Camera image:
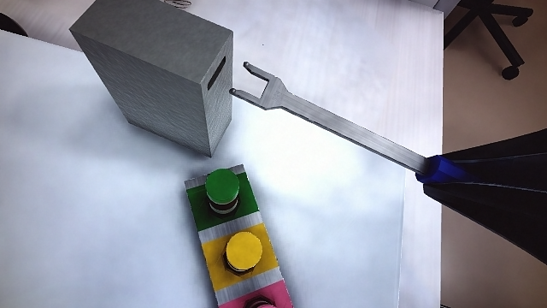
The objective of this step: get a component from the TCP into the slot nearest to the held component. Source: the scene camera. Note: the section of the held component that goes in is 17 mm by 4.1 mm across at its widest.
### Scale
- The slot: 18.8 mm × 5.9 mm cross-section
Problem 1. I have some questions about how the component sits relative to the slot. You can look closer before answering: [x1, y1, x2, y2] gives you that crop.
[170, 0, 380, 210]
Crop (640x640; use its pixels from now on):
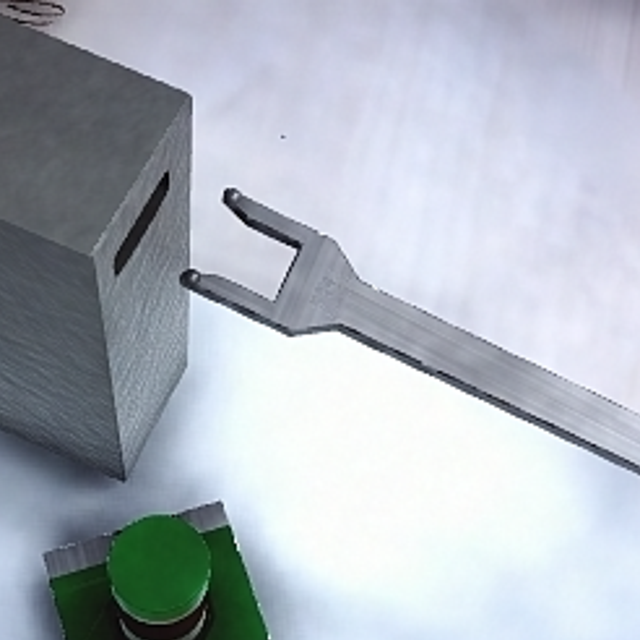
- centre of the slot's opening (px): (142, 224)
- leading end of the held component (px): (202, 234)
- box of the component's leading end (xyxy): [177, 181, 227, 287]
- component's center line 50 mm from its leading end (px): (505, 378)
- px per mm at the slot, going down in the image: 6.8
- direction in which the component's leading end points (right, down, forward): [-0.91, -0.42, -0.06]
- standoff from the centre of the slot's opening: 9.3 mm
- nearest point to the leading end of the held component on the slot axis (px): (199, 247)
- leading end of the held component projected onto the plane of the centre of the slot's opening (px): (145, 209)
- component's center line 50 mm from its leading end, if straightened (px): (516, 365)
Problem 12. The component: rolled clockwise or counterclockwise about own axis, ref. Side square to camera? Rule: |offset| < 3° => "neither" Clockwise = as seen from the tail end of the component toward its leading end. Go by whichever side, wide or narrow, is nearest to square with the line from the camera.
clockwise
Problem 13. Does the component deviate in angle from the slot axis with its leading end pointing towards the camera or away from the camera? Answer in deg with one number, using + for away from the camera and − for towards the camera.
-5
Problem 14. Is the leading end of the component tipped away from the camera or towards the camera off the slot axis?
towards
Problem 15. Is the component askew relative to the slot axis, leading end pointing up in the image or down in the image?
up
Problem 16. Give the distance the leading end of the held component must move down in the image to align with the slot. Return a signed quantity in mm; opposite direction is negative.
+2.1
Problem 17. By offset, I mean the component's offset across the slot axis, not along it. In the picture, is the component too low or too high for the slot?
It's too high in the picture.
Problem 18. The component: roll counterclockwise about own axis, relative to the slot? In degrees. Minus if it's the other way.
+9
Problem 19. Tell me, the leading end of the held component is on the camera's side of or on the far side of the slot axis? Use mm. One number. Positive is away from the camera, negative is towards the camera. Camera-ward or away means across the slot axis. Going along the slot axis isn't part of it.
-1.1
